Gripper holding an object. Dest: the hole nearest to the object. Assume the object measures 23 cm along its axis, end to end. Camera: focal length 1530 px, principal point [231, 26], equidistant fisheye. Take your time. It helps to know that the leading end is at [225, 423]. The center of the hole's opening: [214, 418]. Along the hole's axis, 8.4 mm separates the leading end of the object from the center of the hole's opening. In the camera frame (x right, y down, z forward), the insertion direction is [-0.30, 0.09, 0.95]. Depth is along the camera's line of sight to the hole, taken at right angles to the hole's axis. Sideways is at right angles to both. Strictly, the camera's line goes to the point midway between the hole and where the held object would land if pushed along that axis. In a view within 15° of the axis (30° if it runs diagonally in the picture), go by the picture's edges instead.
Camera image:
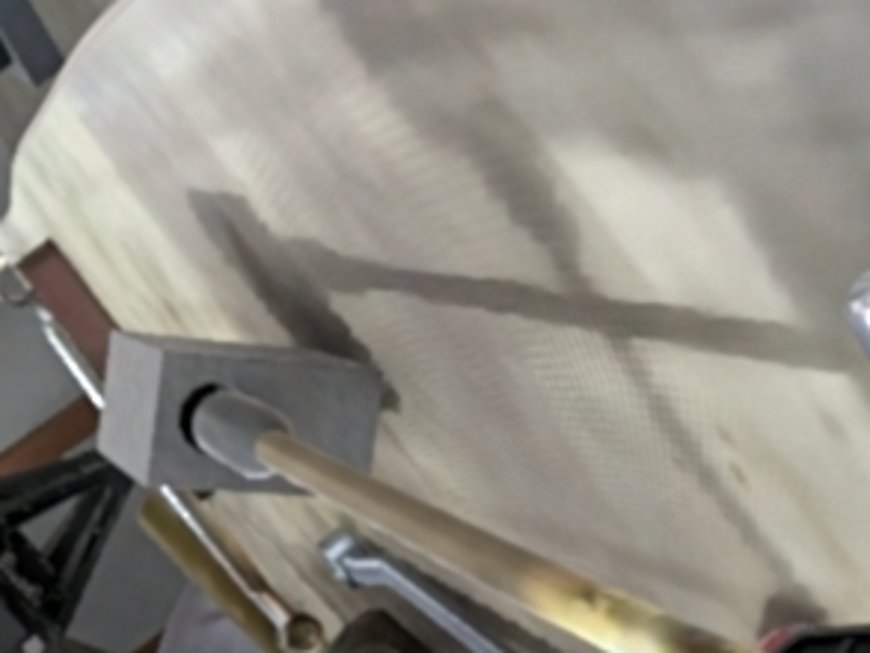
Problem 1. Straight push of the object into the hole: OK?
Yes. It's lined up and straight, so guide it straight in.
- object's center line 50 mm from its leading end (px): [315, 471]
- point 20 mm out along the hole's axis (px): [244, 433]
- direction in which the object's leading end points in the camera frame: [-0.31, 0.08, 0.95]
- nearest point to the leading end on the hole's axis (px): [226, 424]
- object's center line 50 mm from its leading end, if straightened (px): [313, 468]
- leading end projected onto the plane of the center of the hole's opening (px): [213, 417]
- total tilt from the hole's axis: 1°
